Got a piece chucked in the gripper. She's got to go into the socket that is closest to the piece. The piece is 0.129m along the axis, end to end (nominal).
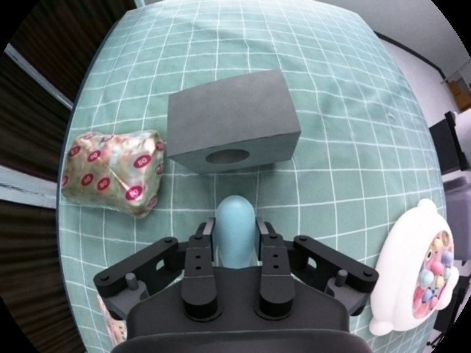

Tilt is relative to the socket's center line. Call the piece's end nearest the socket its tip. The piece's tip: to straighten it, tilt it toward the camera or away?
Away, by 3°.

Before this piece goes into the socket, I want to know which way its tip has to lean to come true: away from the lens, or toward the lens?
Away from the lens

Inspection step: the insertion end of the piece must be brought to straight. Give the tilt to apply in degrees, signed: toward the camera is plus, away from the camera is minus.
-3°

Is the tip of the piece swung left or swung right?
It's swung right.

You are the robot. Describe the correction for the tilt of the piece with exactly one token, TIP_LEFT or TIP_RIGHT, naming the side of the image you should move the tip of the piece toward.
TIP_LEFT

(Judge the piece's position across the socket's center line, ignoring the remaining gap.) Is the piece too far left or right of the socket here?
right

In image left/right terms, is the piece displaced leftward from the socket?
No
